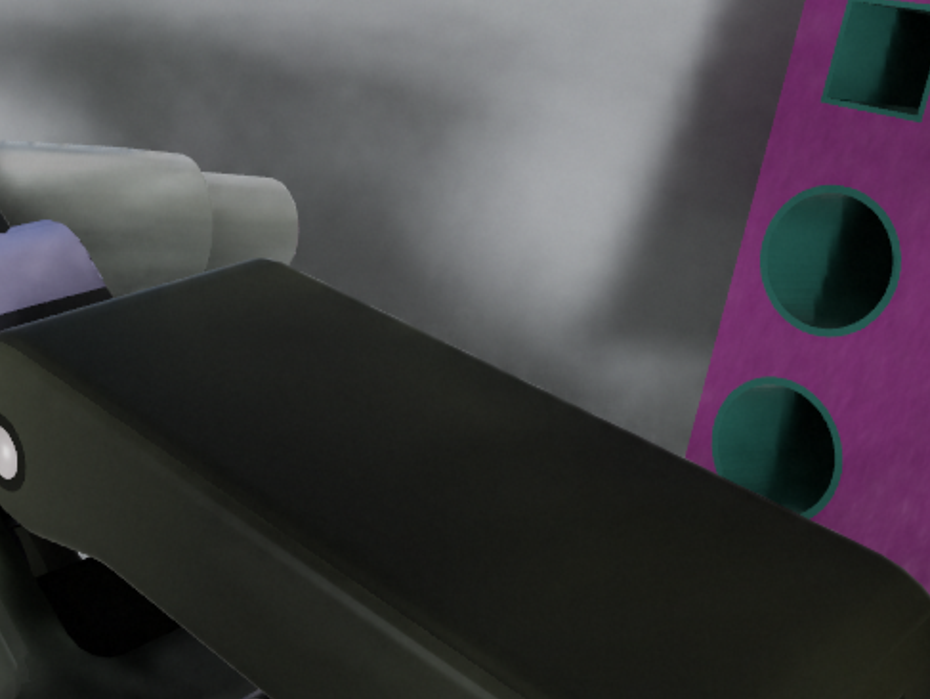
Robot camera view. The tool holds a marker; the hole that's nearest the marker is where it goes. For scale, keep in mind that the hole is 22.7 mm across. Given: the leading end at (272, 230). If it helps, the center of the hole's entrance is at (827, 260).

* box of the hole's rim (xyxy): [767, 192, 892, 328]
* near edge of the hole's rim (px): (892, 263)
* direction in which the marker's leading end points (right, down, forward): [0.88, 0.01, 0.48]
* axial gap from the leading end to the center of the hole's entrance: 111.9 mm
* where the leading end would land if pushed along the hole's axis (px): (827, 247)

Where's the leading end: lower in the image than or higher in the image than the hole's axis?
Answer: higher

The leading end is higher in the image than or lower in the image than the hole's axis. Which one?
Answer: higher

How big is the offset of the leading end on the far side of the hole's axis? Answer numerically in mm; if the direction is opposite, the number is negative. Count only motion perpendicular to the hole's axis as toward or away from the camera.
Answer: 0.1
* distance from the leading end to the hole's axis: 2.2 mm
